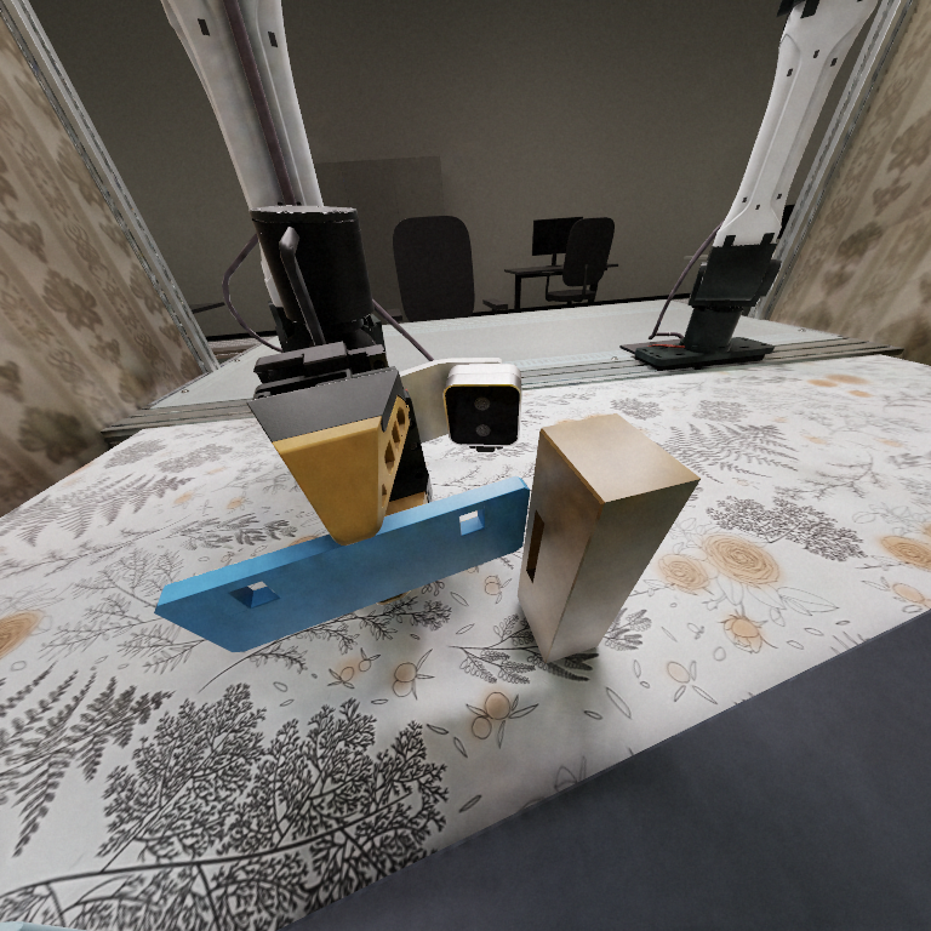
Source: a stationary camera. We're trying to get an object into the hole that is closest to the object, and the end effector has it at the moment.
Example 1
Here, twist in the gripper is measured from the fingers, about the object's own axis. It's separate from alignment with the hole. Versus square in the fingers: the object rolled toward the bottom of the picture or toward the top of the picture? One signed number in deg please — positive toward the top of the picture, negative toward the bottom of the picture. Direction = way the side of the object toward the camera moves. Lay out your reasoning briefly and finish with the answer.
Across its leading end, its midline runs from [519, 509] to [526, 521]
Square in the fingers, that would run from [519, 509] to [526, 521]
So it's rolled about 0°
=> 0

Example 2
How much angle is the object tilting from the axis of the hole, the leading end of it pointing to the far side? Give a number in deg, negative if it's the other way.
1

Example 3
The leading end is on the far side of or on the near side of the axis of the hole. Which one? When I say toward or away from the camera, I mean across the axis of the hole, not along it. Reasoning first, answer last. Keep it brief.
Leading end at [522, 515], hole at [534, 549]
Gap along the axis ≈ 3.6 mm
Pushed straight in, it lands at [530, 513]
Its miss has a component of 7.0 px to the near side
Scale that way ≈ 0.75 px/mm
Offset = 7.0 / 0.75 = 9.3 mm
=> near side

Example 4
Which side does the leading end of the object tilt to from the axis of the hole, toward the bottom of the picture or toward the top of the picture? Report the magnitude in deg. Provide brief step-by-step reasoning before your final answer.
Leading end at [522, 515]
50 mm back along its center line: [409, 554]
If it were straight, that would be at [406, 543]
The difference has a component of 11.2 px toward the bottom of the picture
At about 2.57 px/mm, that's 11.2 / 2.57 = 4.4 mm
Its rear end leans asin(4.4 / 50) = 5° that way, so its leading end points toward the top of the picture
=> up, 5 degrees

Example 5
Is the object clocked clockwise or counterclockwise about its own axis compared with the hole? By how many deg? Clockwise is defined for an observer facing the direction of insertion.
clockwise, 4 degrees

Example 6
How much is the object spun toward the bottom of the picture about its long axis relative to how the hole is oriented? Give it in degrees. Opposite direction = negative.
4

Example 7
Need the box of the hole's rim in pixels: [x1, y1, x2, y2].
[526, 508, 544, 584]

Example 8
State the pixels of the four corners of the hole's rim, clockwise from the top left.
[535, 508], [544, 523], [532, 584], [526, 570]

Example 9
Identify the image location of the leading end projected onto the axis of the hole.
[526, 551]
